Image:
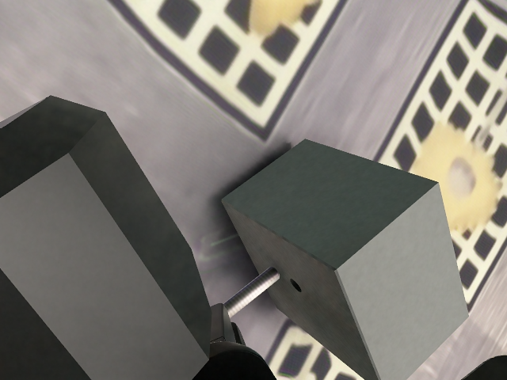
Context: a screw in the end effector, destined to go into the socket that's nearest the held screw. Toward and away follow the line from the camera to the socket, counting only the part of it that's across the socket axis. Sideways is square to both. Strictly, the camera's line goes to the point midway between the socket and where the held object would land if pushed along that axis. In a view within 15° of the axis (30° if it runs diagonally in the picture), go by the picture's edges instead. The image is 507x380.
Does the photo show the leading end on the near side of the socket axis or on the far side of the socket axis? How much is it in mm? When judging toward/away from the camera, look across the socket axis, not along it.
far side, 3.7 mm
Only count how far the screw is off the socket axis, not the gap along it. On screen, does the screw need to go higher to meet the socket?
No
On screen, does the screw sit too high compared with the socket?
Yes
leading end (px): [276, 271]
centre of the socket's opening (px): [295, 285]
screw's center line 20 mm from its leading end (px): [233, 305]
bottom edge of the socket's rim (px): [301, 292]
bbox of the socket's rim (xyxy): [289, 278, 301, 292]
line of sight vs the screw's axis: 76°
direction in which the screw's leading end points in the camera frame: [0.77, -0.56, 0.30]
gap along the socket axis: 1.4 mm
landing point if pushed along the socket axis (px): [279, 269]
